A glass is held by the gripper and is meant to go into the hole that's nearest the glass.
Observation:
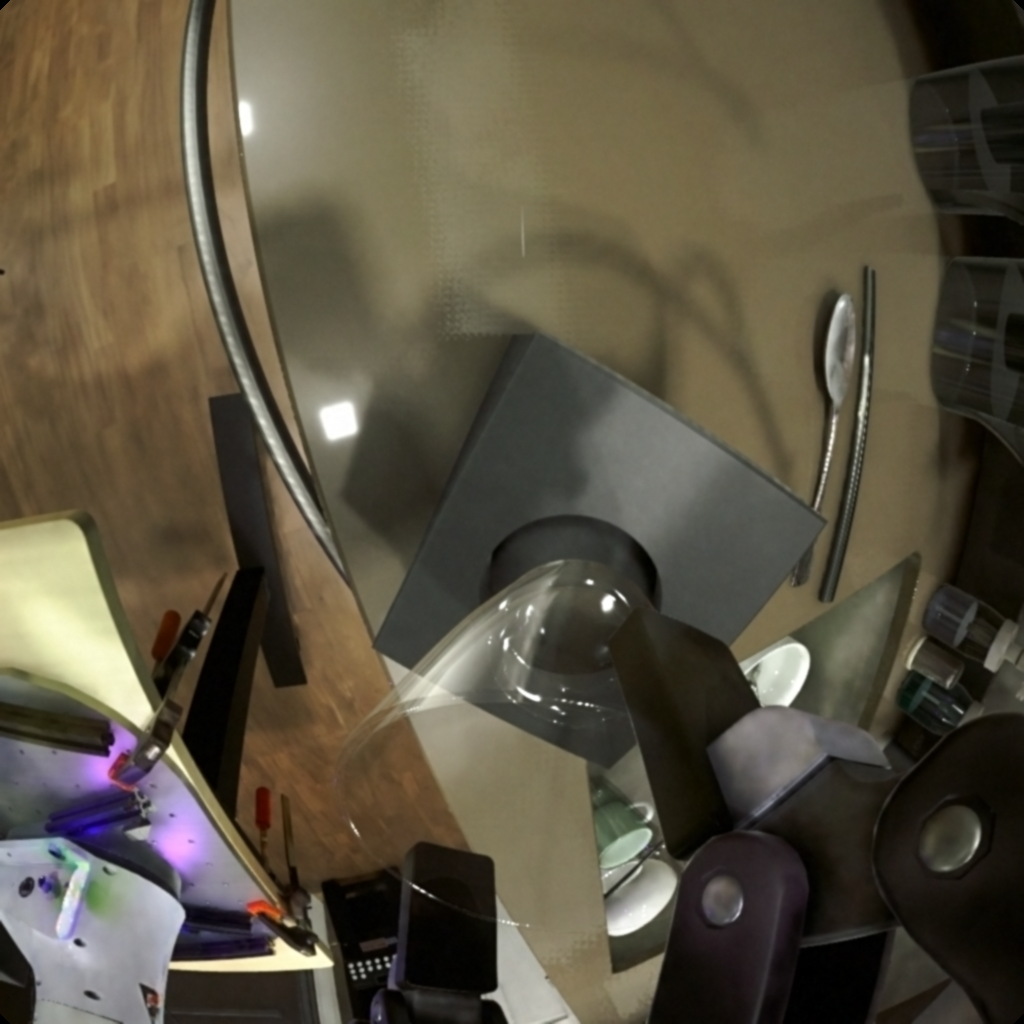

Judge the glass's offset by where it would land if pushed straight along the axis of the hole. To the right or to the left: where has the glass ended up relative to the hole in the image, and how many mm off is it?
To the right, 2 mm
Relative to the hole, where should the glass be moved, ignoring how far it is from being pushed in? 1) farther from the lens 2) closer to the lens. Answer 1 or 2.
2
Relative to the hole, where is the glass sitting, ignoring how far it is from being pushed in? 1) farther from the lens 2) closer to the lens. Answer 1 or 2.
1
